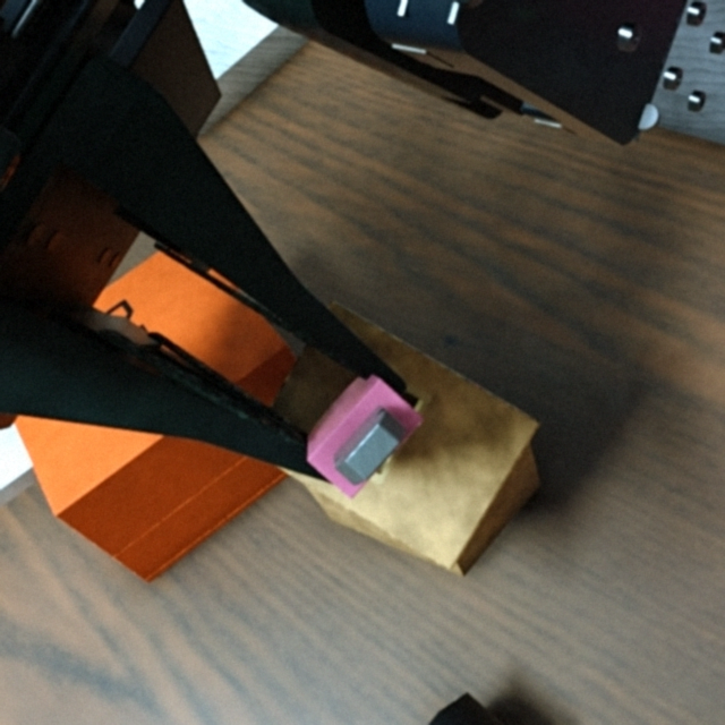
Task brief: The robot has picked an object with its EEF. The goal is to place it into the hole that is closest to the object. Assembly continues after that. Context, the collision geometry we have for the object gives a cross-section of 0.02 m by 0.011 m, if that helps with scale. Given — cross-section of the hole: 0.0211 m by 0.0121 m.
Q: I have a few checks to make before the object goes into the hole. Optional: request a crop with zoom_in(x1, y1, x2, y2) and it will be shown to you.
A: zoom_in(300, 300, 510, 510)
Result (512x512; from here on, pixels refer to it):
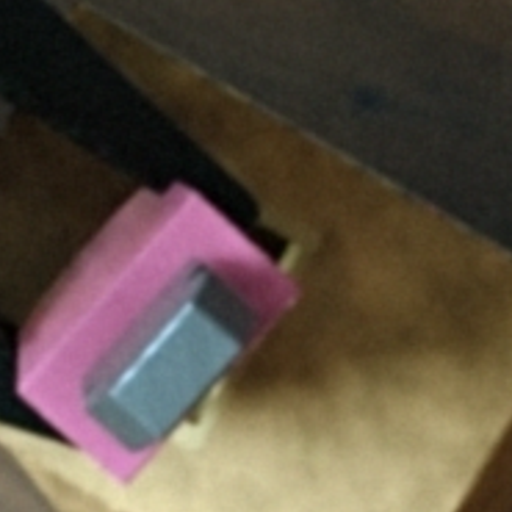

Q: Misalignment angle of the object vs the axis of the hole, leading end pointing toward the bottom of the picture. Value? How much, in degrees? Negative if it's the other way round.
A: 0

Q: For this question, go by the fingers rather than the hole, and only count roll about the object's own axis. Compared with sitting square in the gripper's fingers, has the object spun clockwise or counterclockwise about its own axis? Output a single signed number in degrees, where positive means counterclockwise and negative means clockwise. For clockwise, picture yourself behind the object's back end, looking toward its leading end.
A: -10

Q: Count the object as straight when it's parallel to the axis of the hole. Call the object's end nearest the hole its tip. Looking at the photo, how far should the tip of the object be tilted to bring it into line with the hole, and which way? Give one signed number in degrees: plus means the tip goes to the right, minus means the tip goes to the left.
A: 7°

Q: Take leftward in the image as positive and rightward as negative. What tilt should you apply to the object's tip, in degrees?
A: -7°

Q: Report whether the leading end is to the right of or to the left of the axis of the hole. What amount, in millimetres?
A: left, 6.2 mm

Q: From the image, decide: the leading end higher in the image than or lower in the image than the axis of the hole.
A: higher

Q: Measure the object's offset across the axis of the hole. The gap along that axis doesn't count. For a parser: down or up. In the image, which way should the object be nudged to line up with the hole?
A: down

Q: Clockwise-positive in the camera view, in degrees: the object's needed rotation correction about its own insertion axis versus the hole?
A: -12°

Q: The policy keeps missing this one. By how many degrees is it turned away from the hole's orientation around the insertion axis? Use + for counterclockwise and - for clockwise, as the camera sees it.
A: -12°

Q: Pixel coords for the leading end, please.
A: (130, 281)

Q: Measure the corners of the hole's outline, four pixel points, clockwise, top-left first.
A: (198, 187), (302, 248), (196, 428), (92, 366)

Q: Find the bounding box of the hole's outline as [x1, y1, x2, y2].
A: [92, 187, 302, 428]

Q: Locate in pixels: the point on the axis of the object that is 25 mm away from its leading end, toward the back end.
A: (145, 311)

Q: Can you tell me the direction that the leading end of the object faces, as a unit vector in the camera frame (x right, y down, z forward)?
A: [-0.06, -0.03, 1.00]

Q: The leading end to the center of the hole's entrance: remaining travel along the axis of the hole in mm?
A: Unclear when looking along the axis: about 0 to 12 mm. A look from the side would help.

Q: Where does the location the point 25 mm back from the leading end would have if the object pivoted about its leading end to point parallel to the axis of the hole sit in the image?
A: (110, 310)

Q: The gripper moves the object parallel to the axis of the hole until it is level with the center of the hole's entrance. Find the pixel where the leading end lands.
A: (136, 273)
